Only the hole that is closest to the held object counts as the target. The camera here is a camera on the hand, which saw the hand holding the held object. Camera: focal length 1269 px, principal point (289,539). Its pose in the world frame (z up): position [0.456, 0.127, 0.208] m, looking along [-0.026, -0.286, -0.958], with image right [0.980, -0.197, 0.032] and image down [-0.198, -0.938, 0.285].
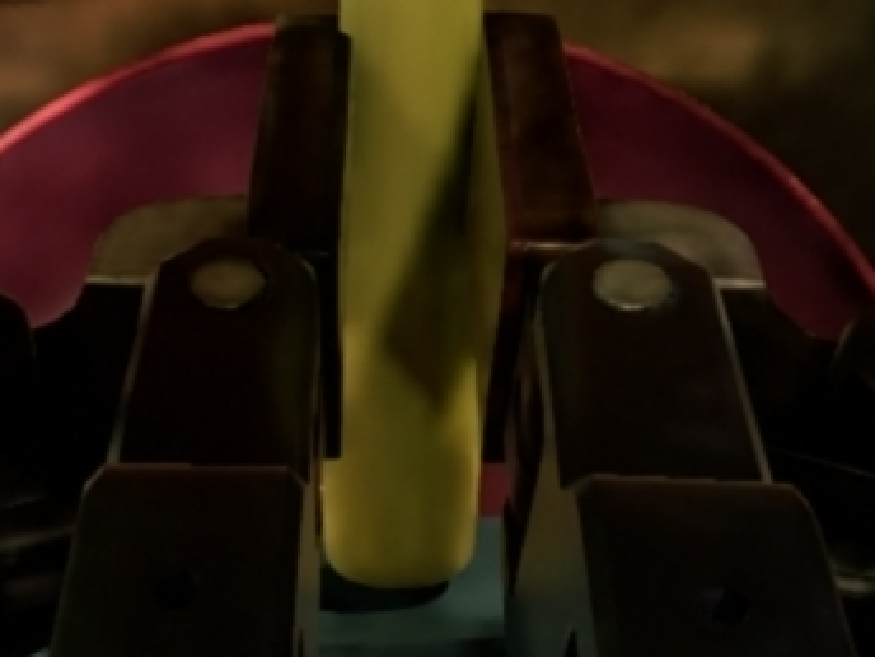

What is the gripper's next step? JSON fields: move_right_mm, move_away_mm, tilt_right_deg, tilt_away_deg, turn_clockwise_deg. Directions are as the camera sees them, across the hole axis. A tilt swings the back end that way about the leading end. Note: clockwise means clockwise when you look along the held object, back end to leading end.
{"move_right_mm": -3.6, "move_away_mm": 0.4, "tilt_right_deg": -5, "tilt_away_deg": 4, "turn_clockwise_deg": 0}

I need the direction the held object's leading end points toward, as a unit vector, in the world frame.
[-0.09, -0.81, -0.58]

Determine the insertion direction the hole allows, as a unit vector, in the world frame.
[0.00, -0.86, -0.52]

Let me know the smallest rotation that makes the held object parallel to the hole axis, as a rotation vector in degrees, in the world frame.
[-5, -3, 4]

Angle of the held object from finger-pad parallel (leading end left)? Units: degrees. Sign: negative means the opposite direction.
-2
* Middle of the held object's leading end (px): (398,580)
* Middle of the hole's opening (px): (373,585)
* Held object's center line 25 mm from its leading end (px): (400,461)
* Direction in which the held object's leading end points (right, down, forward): [0.05, 0.61, 0.79]

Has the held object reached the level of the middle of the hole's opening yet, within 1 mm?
Yes
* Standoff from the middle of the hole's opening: 0.7 mm
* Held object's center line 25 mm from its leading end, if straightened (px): (380,453)
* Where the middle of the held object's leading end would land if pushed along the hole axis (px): (398,583)
